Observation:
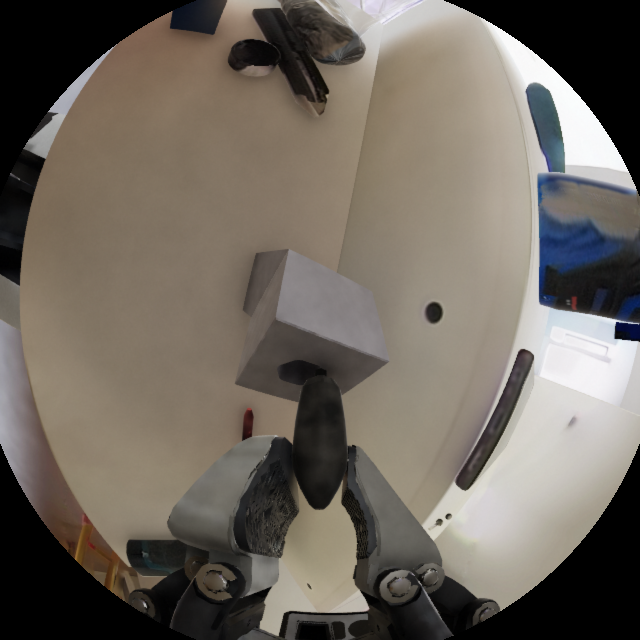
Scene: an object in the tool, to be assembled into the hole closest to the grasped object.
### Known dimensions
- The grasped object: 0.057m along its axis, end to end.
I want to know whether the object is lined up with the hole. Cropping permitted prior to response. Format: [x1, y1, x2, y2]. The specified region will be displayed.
[170, 320, 420, 570]
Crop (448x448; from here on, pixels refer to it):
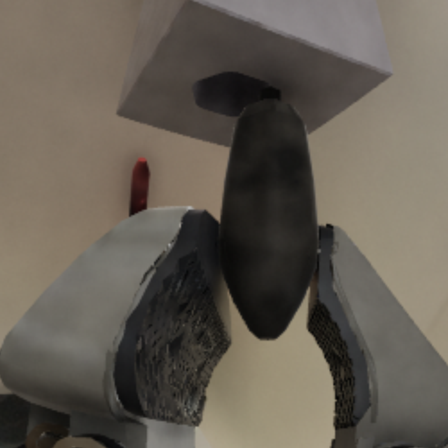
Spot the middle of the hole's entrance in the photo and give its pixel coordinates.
(232, 96)
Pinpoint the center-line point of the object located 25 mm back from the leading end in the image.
(269, 183)
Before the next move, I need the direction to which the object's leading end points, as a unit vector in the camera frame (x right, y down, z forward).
[0.01, -0.57, 0.82]
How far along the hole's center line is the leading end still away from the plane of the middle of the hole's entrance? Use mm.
0.9 mm
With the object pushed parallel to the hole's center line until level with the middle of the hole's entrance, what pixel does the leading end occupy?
(270, 91)
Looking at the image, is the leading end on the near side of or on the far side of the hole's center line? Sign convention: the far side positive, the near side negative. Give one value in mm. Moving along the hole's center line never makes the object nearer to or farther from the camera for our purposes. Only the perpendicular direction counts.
-2.7
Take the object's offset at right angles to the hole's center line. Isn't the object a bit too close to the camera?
Yes
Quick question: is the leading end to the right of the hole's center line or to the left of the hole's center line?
Right
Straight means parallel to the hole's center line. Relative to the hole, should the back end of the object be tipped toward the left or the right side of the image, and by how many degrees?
Toward the right side, 2 degrees
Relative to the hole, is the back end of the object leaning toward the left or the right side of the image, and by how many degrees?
Toward the left side, 2 degrees
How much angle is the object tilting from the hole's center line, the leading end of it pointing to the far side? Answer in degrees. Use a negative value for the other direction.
10
